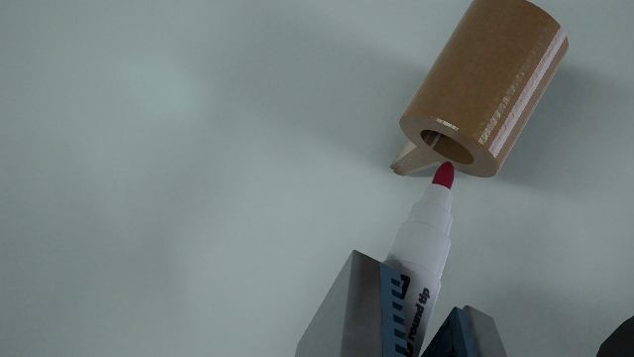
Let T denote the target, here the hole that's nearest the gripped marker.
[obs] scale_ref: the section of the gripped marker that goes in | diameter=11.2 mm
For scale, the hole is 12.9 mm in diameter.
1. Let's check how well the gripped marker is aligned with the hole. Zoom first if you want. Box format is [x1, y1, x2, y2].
[310, 60, 540, 290]
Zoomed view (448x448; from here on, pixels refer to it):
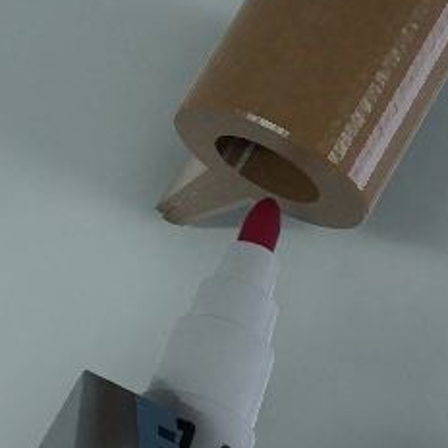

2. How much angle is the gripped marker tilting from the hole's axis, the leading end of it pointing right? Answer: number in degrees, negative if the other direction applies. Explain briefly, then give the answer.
Leading end at [271, 199]
20 mm back along its center line: [216, 359]
If it were straight, that would be at [179, 355]
The difference has a component of 33.1 px right
At about 9.71 px/mm, that's 33.1 / 9.71 = 3.4 mm
Its rear end leans asin(3.4 / 20) = 10° that way, so its leading end points left
So: -10

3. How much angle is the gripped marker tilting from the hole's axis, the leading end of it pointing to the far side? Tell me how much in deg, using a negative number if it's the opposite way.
+14

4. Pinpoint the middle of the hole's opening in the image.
[266, 169]

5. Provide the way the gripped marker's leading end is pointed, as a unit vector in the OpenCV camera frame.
[0.37, -0.83, 0.43]

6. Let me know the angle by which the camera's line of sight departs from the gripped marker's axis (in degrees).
59°

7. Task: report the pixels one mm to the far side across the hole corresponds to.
3.0

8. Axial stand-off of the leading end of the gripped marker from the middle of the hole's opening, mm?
2.8 mm

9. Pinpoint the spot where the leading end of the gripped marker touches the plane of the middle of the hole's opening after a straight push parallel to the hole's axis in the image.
[283, 178]
